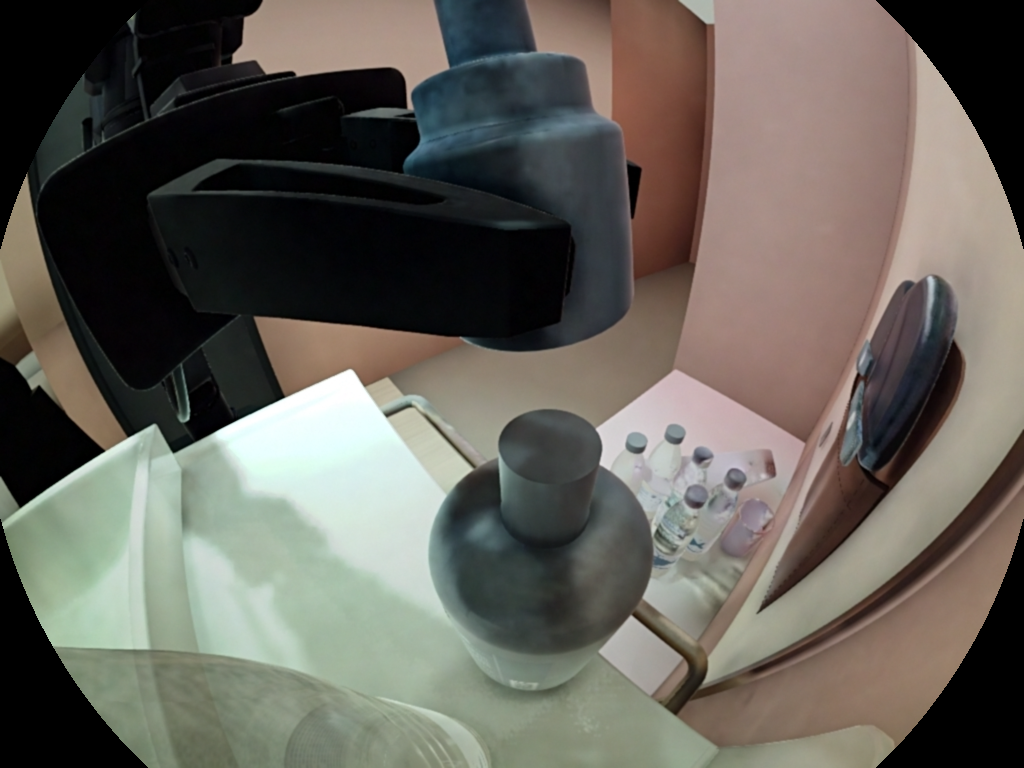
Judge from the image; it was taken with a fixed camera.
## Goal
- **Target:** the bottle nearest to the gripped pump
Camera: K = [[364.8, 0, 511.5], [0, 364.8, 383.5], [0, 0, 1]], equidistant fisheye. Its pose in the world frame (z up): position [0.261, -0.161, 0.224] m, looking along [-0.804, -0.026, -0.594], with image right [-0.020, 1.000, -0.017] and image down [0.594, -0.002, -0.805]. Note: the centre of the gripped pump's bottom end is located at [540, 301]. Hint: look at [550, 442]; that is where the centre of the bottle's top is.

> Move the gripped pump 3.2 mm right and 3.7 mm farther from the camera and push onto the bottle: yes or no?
No. Swing the gripped pump's top 9° right and 4° farther from the camera, pivoting on its bottom. Then make that move, and push it straight on.
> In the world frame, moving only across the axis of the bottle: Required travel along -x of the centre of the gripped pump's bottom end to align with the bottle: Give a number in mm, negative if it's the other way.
+3.4
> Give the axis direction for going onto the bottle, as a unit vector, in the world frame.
[0.00, 0.00, -1.00]
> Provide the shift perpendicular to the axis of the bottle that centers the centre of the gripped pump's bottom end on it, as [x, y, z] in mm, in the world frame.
[-3.4, 3.5, 0.0]
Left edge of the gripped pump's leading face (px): [452, 311]
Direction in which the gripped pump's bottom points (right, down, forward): [0.18, 0.76, 0.62]
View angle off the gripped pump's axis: 63°
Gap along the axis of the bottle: 35.4 mm
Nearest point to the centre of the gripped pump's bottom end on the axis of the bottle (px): [560, 293]
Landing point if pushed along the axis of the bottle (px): [535, 454]
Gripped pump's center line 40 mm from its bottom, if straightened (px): [540, 42]
